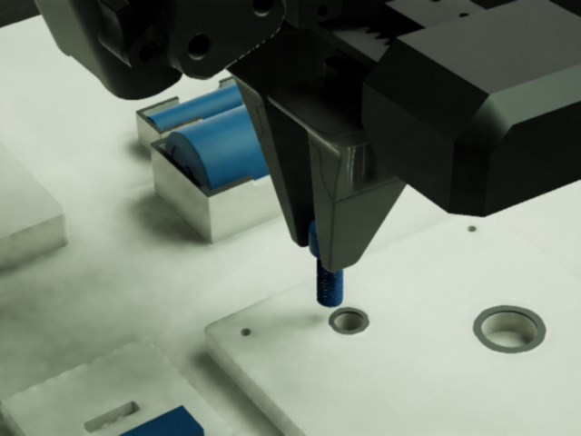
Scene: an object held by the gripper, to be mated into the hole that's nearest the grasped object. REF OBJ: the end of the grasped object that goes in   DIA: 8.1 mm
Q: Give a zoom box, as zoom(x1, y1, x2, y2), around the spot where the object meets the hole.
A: zoom(270, 240, 370, 340)
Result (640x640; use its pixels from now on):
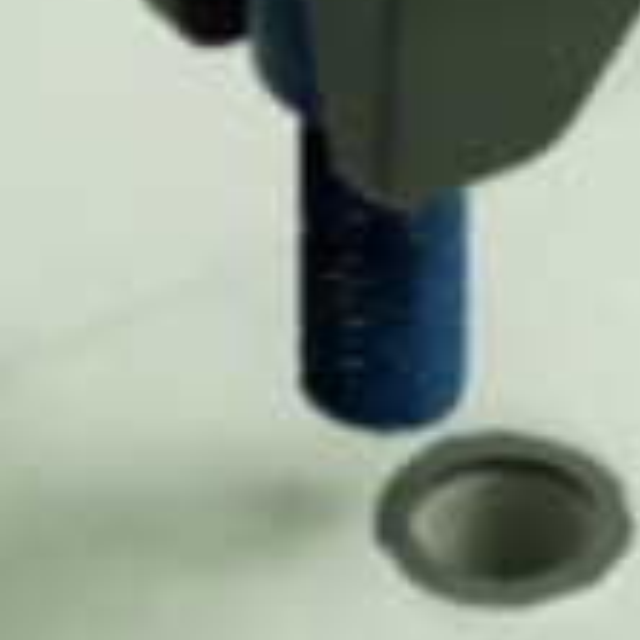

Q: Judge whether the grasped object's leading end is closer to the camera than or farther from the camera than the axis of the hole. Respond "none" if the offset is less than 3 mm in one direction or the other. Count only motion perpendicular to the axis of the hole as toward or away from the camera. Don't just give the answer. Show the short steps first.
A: Leading end at (383, 386), hole at (504, 518)
Gap along the axis ≈ 6.5 mm
Pushed straight in, it lands at (384, 488)
Its miss has a component of 30.4 px farther from the camera
Scale that way ≈ 13.48 px/mm
Offset = 30.4 / 13.48 = 2.3 mm
Answer: none
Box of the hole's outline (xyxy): [410, 457, 597, 580]
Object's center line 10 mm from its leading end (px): (383, 224)
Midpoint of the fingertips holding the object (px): (383, 96)
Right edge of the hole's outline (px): (598, 518)
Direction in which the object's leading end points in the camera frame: [0.01, 0.80, 0.59]
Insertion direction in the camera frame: [0.02, 0.80, 0.60]
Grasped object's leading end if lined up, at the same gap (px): (504, 415)
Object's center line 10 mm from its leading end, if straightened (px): (381, 225)
